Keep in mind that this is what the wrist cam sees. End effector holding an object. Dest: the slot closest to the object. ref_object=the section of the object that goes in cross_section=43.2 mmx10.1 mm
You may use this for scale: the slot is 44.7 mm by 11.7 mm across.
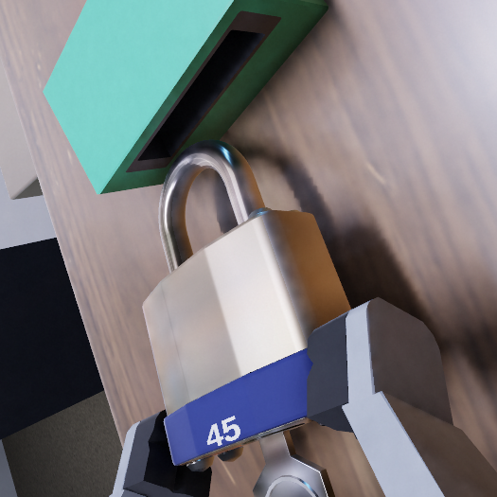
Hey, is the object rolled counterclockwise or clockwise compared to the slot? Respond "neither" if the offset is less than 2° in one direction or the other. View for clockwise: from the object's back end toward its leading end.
neither

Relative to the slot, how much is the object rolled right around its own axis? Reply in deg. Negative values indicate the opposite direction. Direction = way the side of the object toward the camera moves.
1.2

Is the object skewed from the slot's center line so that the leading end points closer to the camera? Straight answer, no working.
No

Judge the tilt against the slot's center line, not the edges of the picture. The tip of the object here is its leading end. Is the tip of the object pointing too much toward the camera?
No

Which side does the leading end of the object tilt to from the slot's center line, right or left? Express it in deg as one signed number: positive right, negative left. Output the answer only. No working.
12.2

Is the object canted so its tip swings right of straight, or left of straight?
Right

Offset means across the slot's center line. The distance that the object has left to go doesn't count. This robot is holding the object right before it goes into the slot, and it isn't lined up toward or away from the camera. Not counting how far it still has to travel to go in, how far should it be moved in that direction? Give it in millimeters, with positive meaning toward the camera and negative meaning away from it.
+15.1 mm

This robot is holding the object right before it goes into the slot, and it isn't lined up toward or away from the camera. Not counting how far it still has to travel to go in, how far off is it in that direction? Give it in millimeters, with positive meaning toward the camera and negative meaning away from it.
-15.1 mm

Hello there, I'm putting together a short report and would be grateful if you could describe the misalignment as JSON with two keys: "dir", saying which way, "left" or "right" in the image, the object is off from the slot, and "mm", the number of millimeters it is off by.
{"dir": "left", "mm": 8.8}
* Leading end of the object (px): (187, 151)
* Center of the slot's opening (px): (196, 102)
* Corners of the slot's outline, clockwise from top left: (231, 29), (266, 33), (170, 157), (136, 161)
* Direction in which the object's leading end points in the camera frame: [-0.29, -0.86, 0.43]
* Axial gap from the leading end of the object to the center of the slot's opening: 2.9 mm
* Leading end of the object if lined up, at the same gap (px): (202, 111)
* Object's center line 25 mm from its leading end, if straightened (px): (234, 229)
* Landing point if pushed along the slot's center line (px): (181, 143)
